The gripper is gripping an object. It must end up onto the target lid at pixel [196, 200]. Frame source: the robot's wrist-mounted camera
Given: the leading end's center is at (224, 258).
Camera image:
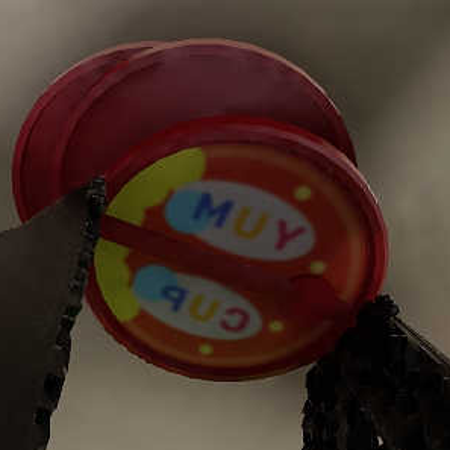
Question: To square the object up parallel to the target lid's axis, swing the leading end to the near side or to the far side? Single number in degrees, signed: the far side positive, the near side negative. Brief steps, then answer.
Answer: If it were straight, the object would be seen about 31° from end-on
It's seen about 32° from end-on
Its tail end leans 32 - 31 = 1° to the far side, so its leading end points to the near side
Answer: 1

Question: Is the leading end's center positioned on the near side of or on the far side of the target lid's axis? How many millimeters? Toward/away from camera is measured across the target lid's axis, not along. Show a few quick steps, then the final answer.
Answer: Leading end at (224, 258), target lid at (196, 200)
Gap along the axis ≈ 2.4 mm
Pushed straight on, it lands at (223, 250)
Its miss has a component of 50.1 px to the far side
Scale that way ≈ 5.22 px/mm
Offset = 50.1 / 5.22 = 9.6 mm
Answer: 9.6 mm to the far side

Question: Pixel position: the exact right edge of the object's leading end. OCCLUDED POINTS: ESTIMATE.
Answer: (381, 260)

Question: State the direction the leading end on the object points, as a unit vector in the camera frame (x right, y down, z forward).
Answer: [0.16, -0.55, 0.82]

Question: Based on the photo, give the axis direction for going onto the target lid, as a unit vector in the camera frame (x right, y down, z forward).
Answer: [0.17, -0.54, 0.83]
